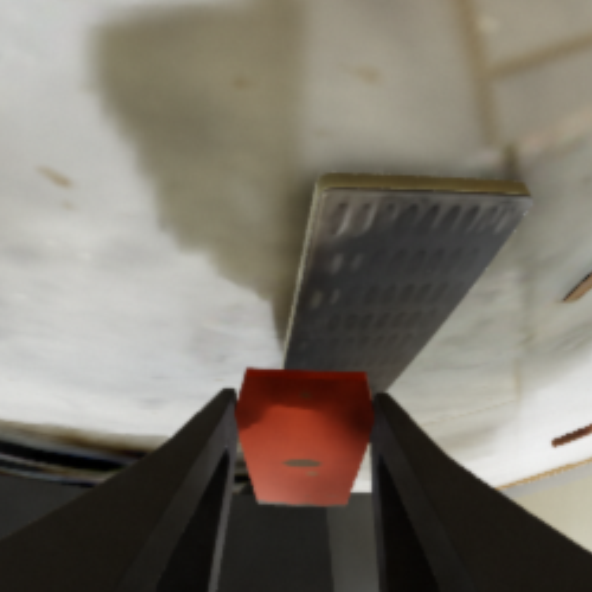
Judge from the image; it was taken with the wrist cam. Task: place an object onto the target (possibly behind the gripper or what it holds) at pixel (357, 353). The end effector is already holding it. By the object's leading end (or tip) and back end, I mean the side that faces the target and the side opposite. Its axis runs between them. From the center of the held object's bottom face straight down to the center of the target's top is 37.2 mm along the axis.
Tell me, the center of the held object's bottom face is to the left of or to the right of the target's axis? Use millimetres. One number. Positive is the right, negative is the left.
-20.8
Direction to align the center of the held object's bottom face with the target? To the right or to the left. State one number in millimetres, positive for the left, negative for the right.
-20.8
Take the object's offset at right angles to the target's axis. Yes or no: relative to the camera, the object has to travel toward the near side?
No
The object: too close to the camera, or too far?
Too close
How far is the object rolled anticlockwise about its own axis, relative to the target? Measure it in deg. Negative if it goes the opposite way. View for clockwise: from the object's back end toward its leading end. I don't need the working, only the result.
5.6
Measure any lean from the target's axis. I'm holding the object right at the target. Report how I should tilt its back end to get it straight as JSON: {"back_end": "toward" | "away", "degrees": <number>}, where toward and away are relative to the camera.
{"back_end": "away", "degrees": 12.5}
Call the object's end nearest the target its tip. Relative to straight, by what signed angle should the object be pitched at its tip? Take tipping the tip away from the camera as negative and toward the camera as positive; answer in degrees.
+12.5°
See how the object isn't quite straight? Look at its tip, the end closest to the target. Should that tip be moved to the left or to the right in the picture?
Left
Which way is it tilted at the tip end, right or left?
right
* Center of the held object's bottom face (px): (303, 459)
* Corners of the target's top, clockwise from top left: (318, 188), (539, 196), (369, 410), (272, 416)
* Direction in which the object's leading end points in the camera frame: [0.05, -0.67, 0.74]
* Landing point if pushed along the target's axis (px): (294, 347)
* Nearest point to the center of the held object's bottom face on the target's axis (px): (371, 457)
